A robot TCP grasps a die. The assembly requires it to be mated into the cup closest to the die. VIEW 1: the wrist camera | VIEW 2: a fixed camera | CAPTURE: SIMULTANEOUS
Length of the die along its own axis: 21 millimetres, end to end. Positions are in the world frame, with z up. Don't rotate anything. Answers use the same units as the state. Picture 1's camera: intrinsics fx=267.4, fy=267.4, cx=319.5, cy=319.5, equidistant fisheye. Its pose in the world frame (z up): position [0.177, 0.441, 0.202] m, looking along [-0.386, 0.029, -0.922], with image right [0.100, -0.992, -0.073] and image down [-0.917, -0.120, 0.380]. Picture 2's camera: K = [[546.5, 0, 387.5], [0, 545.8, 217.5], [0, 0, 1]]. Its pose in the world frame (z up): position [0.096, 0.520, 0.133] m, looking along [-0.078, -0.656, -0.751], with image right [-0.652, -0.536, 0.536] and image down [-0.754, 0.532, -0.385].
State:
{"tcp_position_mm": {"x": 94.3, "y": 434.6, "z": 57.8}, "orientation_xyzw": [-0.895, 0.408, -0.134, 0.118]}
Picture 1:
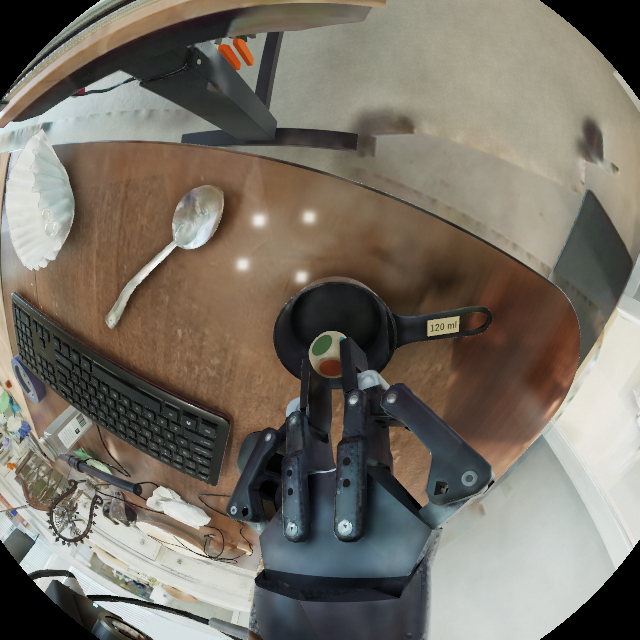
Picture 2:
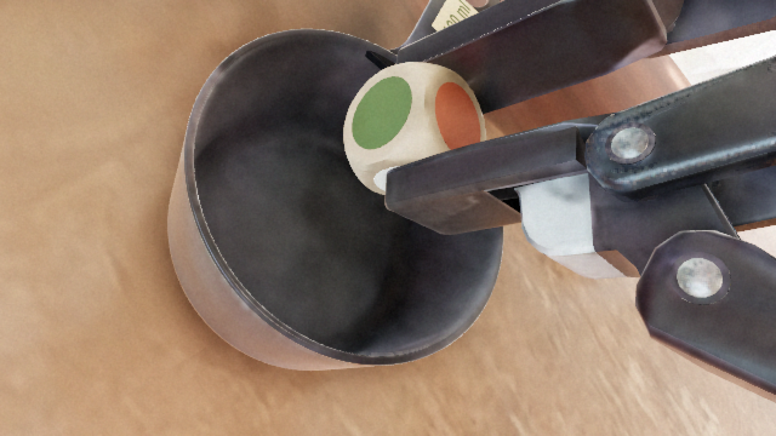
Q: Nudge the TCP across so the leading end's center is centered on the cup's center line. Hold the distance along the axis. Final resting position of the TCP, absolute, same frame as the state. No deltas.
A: {"x": 90.4, "y": 432.8, "z": 57.8}
